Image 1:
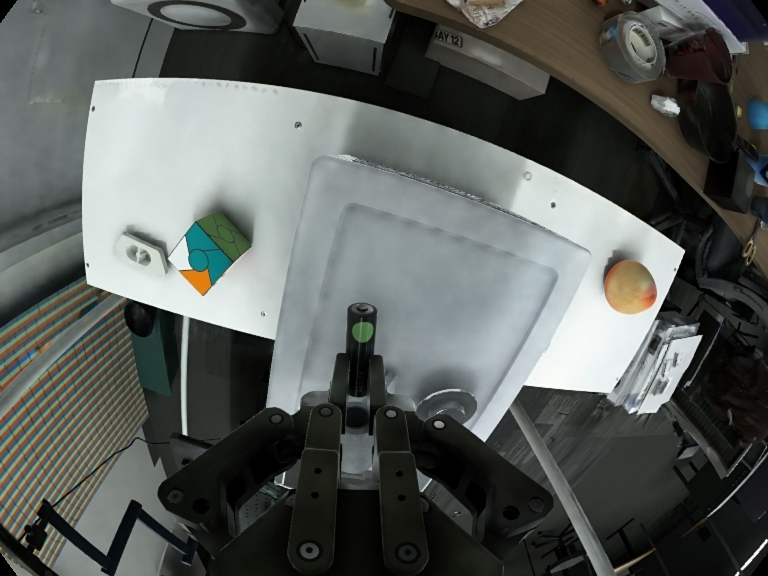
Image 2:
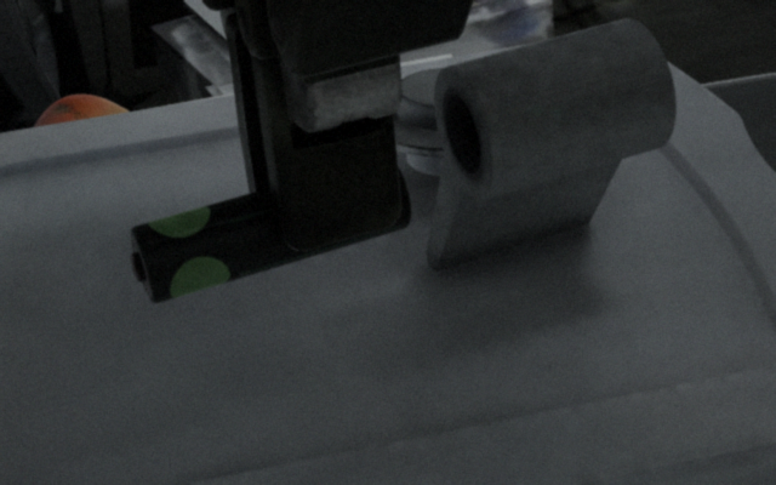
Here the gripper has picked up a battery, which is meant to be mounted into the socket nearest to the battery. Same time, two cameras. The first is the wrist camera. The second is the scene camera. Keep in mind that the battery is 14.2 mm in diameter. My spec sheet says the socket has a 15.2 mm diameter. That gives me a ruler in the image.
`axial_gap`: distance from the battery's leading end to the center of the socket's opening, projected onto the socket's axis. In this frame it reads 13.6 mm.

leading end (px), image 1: [357, 389]
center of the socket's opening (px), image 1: [355, 417]
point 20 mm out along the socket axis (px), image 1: [357, 390]
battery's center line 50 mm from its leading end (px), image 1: [362, 307]
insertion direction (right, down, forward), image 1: [-0.09, 0.91, 0.40]
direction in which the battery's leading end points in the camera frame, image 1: [-0.09, 0.91, 0.40]
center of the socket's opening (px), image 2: [462, 134]
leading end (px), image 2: [398, 190]
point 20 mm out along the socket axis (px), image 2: [362, 162]
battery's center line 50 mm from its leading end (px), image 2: [137, 267]
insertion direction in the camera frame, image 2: [0.92, -0.28, 0.28]
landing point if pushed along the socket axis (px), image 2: [464, 171]
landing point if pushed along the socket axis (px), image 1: [356, 407]
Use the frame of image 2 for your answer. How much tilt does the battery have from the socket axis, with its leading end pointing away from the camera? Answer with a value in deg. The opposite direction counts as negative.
0
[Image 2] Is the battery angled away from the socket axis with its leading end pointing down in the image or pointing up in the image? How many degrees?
0°
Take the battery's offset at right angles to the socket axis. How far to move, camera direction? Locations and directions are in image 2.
4.4 mm toward the camera.
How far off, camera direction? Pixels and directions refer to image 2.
4.4 mm too far from the camera.
